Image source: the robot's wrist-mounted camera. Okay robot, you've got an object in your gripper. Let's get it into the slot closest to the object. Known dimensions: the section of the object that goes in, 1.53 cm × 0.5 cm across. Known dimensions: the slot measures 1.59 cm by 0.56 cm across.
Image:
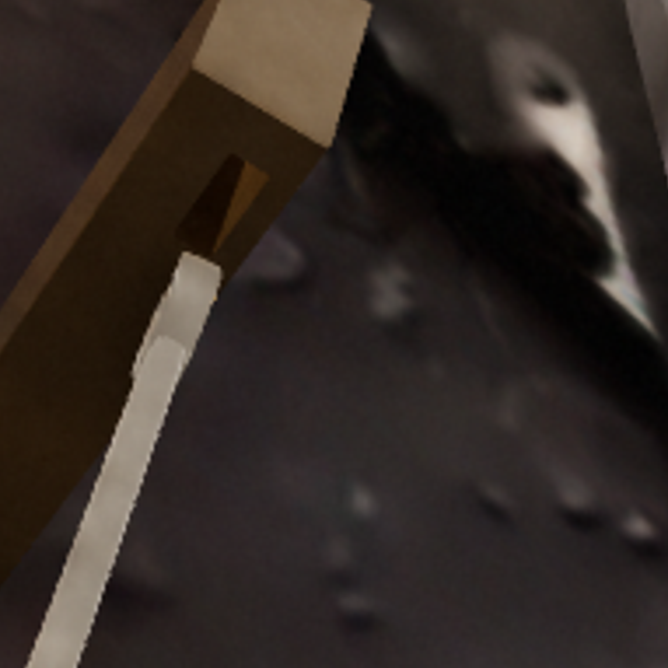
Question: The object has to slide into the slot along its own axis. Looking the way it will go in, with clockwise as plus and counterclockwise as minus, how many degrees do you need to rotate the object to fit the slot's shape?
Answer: +8.0°

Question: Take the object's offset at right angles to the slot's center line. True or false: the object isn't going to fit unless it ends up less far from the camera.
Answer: True

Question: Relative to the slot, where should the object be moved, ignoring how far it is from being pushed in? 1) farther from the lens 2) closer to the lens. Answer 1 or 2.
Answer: 2
